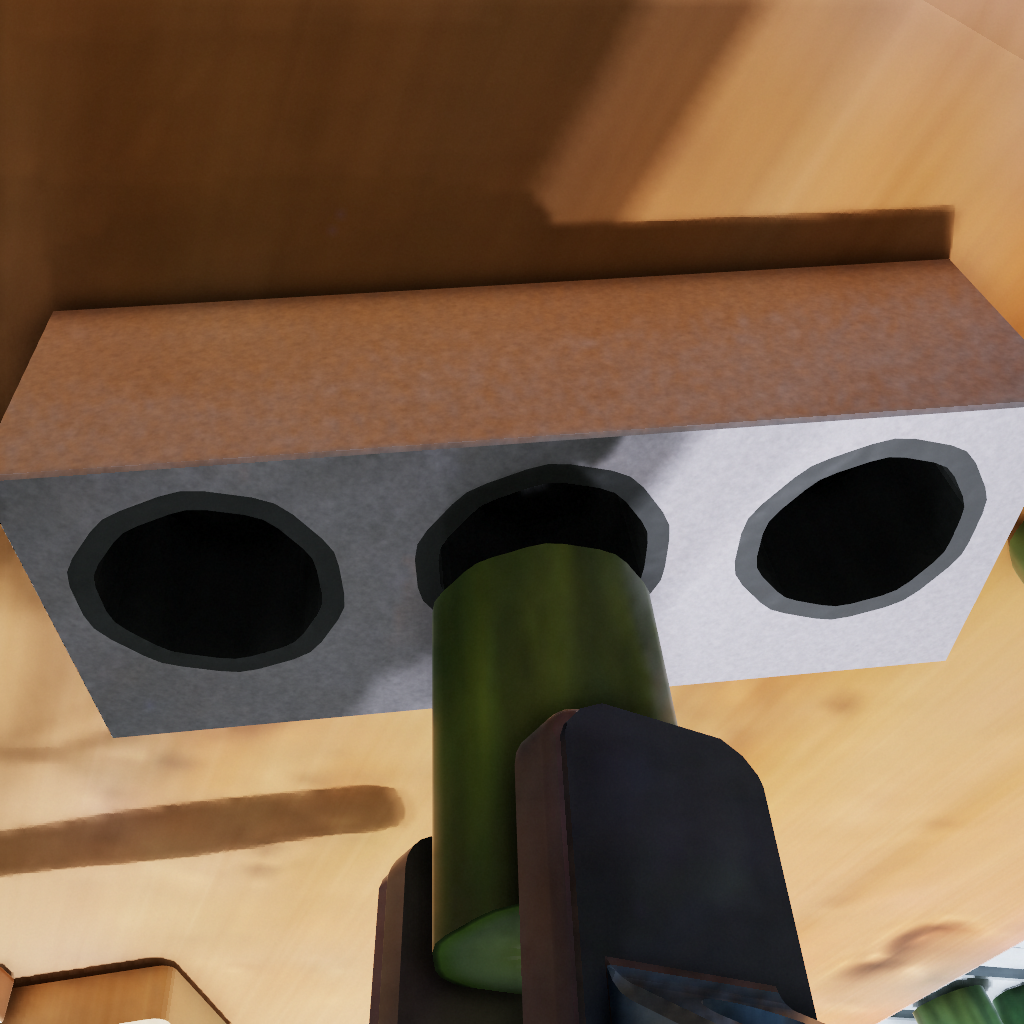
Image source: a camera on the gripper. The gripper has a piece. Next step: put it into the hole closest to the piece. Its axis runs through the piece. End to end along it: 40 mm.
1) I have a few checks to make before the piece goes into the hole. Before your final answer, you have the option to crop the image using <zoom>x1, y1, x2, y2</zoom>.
<zoom>270, 370, 690, 790</zoom>
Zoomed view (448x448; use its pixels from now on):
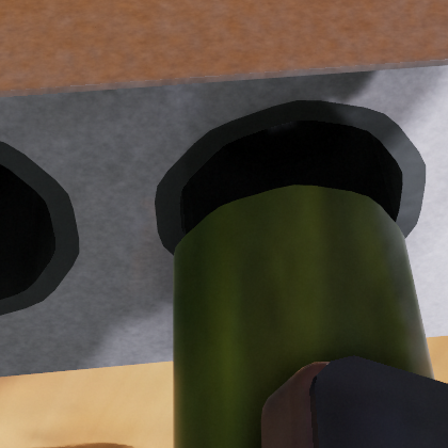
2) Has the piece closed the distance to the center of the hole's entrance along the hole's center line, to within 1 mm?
no
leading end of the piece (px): [291, 265]
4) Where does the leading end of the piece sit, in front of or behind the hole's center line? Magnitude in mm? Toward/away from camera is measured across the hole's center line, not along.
in front, 0.2 mm
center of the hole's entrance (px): [294, 206]
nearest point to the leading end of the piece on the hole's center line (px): [305, 264]
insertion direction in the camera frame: [-0.11, -0.68, 0.73]
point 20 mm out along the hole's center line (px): [319, 338]
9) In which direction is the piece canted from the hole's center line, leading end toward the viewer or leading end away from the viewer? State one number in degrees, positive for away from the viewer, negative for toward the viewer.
-1
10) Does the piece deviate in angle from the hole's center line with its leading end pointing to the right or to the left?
right
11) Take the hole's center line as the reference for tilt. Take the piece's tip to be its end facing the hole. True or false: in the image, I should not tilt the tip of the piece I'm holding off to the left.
False
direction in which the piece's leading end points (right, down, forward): [-0.06, -0.71, 0.71]
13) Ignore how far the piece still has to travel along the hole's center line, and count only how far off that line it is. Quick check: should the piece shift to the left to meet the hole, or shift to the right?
It should shift to the right.
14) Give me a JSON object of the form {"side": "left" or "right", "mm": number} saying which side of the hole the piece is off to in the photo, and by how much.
{"side": "left", "mm": 1.6}
